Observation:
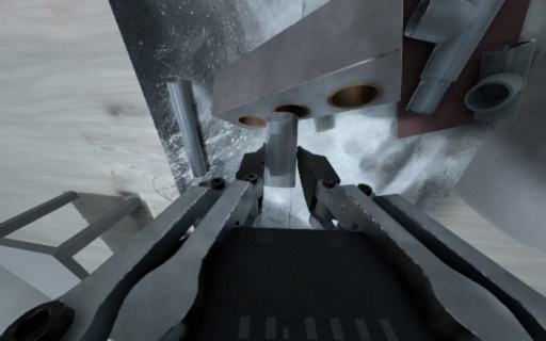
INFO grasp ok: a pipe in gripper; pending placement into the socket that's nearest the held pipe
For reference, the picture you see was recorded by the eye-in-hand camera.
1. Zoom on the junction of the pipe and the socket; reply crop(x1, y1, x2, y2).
crop(200, 60, 360, 220)
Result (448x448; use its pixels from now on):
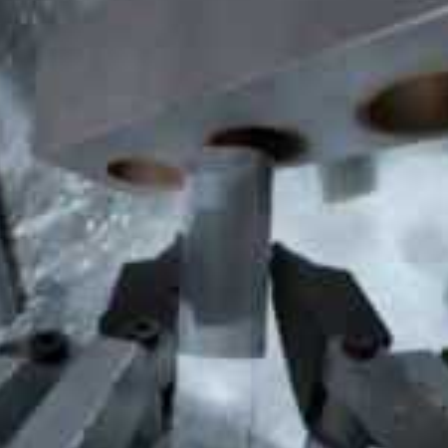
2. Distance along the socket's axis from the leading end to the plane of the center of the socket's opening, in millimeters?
8.9 mm
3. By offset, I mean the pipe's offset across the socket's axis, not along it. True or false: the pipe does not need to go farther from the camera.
False
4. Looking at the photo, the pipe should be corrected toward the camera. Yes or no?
No
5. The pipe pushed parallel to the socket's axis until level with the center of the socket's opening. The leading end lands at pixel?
(231, 131)
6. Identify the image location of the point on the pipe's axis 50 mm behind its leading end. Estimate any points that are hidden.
(221, 342)
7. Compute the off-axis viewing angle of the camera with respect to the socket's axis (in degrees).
67°
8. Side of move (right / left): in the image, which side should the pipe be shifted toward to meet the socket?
Right
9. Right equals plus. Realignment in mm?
6.7 mm
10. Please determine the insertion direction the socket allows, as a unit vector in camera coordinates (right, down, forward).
[0.07, -1.00, 0.05]
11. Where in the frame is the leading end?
(229, 162)
